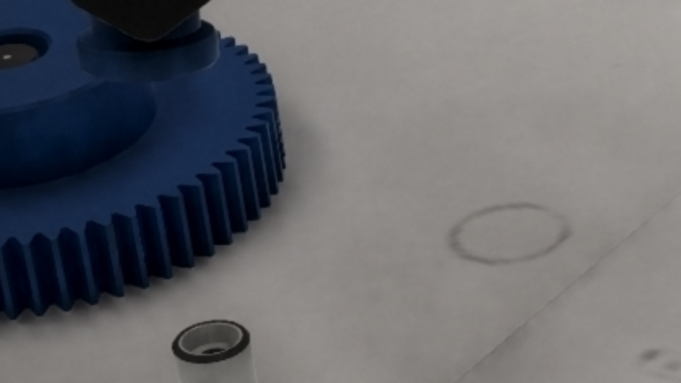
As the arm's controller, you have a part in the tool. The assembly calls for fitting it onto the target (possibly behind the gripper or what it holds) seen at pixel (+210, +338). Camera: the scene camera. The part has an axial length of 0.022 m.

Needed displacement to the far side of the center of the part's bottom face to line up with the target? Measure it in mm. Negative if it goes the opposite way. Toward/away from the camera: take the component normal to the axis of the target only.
-8
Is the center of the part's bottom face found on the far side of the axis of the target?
Yes
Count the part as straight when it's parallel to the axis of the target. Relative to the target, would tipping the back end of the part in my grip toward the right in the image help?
No
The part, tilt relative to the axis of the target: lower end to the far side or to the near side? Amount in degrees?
Near side, 10°
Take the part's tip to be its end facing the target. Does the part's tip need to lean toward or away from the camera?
It needs to lean away from the camera.
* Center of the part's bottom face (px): (149, 64)
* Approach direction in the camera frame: [0.10, 0.85, 0.52]
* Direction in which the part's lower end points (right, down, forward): [0.03, 0.93, 0.36]
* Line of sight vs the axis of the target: 61°
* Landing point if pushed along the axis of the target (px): (193, 305)
